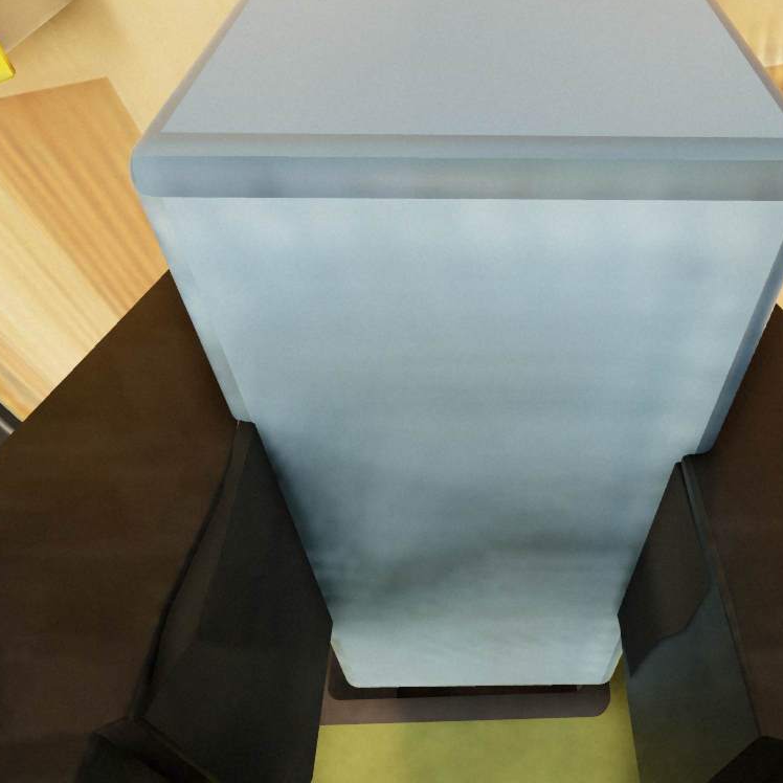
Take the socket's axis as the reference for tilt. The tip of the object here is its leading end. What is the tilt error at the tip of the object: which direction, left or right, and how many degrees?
Left, 6°
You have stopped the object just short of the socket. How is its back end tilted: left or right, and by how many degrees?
Right, 6°
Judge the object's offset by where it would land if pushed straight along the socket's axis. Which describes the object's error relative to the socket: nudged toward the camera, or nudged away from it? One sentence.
It's nudged toward the camera.
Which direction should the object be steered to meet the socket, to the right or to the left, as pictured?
It should be steered to the left.
